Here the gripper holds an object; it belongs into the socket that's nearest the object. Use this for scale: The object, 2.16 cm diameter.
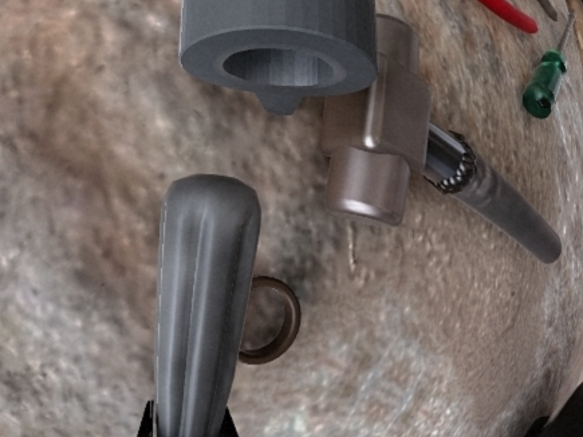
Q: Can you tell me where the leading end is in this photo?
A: (215, 176)
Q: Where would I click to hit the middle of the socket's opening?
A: (278, 69)
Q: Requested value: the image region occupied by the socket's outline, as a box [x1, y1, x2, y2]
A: [222, 48, 335, 86]
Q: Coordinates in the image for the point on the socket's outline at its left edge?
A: (222, 65)
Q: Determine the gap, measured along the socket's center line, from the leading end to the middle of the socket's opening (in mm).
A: 27.9
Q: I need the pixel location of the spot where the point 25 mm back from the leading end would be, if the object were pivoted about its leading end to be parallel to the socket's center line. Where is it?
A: (209, 288)
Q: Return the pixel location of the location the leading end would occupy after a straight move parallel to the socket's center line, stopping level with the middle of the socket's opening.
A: (220, 57)
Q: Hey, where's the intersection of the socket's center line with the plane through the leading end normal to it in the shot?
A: (273, 182)
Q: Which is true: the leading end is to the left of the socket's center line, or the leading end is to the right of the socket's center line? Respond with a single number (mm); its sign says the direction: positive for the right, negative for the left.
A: -12.9
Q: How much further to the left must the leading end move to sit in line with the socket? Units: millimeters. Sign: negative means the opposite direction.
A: -12.9
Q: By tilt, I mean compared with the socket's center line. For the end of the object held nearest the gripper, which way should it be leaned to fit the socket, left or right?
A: right
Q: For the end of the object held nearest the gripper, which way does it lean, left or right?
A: left
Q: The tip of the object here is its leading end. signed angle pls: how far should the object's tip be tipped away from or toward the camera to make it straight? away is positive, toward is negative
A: -3°
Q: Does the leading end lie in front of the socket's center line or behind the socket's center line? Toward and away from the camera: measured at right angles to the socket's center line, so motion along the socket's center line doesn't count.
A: in front
